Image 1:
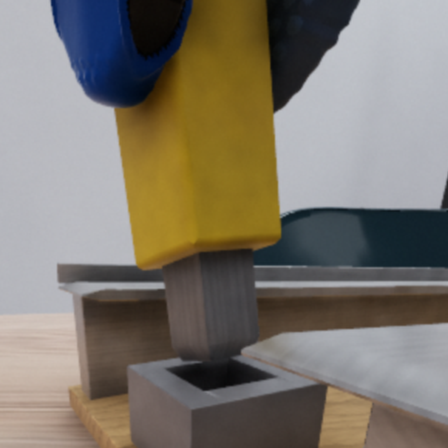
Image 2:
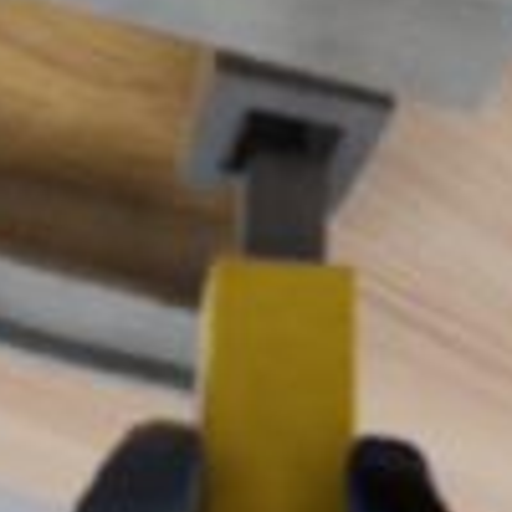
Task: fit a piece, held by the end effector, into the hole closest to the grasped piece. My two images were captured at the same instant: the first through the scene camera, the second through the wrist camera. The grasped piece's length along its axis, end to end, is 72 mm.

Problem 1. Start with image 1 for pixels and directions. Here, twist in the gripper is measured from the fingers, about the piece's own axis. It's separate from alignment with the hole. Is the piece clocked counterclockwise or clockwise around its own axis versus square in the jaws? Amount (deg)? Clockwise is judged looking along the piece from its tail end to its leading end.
clockwise, 5°
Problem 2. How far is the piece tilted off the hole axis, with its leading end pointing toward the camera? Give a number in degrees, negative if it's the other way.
9
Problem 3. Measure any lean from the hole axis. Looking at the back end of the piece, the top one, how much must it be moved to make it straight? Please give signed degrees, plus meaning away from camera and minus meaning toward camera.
-9°
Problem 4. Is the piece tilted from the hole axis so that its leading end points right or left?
right
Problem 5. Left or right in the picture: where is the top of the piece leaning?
Left
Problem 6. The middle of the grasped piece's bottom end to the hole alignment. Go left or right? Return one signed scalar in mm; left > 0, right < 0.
-1
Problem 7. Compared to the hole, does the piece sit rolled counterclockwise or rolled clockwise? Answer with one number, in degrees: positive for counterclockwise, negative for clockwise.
7
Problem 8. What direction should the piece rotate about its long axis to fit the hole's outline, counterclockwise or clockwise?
clockwise
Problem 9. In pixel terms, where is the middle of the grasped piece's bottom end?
(216, 357)
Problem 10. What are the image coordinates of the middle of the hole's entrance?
(218, 372)
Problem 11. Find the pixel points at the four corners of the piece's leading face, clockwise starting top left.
(177, 361), (220, 352), (257, 352), (211, 362)
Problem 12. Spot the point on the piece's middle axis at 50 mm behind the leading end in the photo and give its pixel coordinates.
(185, 59)
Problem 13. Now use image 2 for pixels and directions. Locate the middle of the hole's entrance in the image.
(280, 149)
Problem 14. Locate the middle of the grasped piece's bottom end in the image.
(282, 167)
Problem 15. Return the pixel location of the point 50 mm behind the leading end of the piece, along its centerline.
(267, 494)
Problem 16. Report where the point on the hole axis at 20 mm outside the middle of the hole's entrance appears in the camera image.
(277, 257)
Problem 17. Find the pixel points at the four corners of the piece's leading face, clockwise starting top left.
(252, 147), (324, 155), (310, 185), (243, 177)
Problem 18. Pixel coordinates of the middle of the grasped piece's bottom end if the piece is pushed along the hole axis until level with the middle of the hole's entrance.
(283, 151)
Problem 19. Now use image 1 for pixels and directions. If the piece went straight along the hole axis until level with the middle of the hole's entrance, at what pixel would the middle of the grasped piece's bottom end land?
(215, 372)
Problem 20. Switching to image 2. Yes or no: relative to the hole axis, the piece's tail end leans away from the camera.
yes
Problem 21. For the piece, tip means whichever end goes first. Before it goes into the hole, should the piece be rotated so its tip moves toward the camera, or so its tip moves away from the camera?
It should be rotated so its tip moves away from the camera.
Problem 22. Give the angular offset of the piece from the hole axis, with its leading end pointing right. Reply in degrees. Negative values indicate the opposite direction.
1
